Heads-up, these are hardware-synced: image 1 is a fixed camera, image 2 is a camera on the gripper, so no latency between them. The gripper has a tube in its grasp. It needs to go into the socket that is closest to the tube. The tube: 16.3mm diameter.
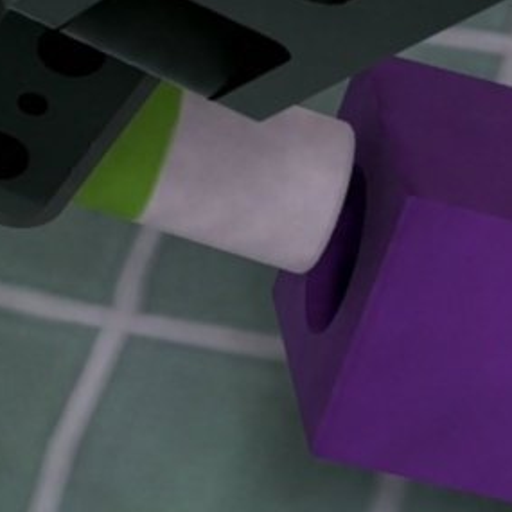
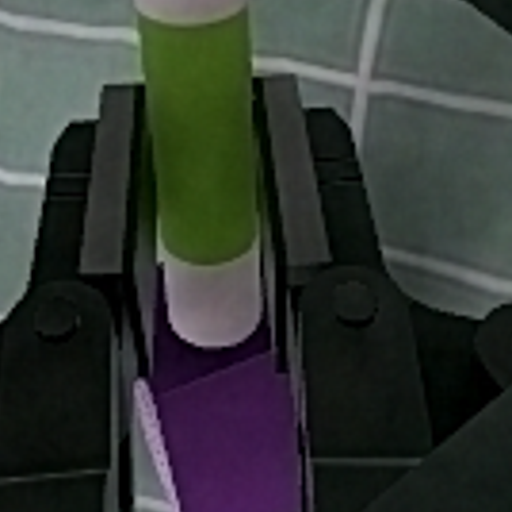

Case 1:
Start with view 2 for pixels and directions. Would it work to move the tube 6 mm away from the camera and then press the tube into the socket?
No. Swing the tube's rear end 5 deg left, pivoting on its leading end. Then make that move, and guide it straight in.
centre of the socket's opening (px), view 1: (335, 248)
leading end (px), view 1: (328, 199)
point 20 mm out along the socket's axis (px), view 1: (152, 204)
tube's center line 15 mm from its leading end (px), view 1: (191, 155)
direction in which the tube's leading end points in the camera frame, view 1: [0.93, 0.29, 0.23]
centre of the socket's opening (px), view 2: (214, 300)
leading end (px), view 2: (215, 314)
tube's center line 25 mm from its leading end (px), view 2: (207, 200)
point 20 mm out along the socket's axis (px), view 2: (198, 215)
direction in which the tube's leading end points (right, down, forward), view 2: [0.07, 0.88, 0.47]
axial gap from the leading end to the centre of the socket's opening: 3 mm
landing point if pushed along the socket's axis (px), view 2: (217, 326)
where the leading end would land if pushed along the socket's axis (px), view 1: (356, 206)
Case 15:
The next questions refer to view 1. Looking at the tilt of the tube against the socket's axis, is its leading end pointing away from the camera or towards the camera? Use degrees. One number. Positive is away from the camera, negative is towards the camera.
-3
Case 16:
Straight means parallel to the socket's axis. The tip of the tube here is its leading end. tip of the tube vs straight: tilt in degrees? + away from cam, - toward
-3°
